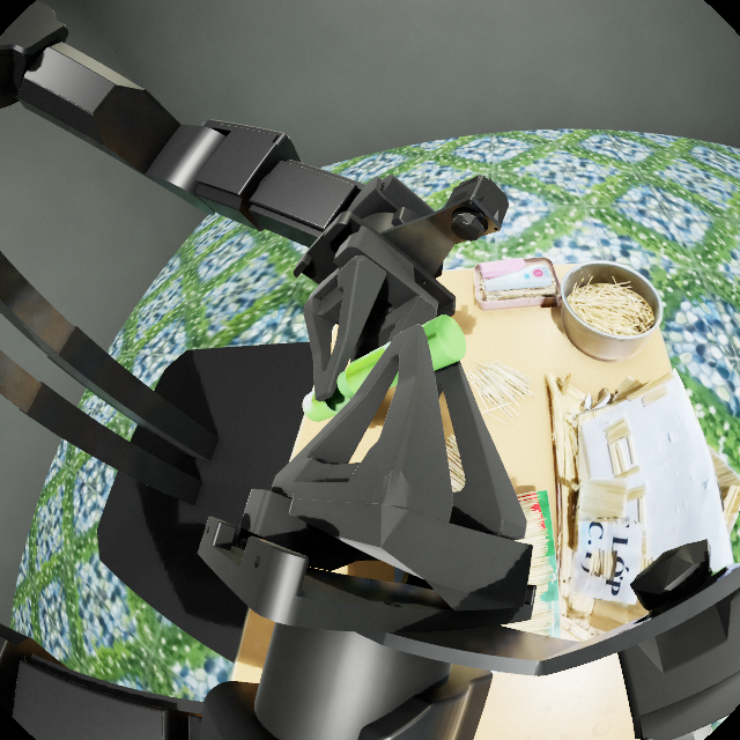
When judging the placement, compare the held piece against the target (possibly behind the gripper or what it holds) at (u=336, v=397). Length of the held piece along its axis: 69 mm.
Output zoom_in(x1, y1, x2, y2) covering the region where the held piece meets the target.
zoom_in(290, 330, 410, 450)
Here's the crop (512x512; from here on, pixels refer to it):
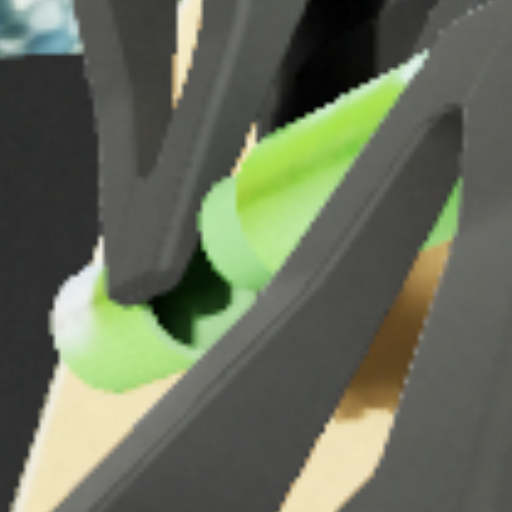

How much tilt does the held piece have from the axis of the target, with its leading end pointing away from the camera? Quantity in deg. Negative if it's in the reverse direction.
-1

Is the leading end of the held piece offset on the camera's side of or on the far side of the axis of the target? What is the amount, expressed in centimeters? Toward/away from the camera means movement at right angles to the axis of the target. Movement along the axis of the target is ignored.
Camera's side, 0.22 cm
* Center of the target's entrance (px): (196,290)
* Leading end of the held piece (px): (249,234)
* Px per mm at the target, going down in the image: 7.5
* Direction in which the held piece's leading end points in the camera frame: [-0.63, 0.30, 0.72]
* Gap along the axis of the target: 1.81 cm
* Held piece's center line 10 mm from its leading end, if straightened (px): (298,210)
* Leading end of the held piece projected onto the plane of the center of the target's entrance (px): (172,272)
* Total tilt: 1°
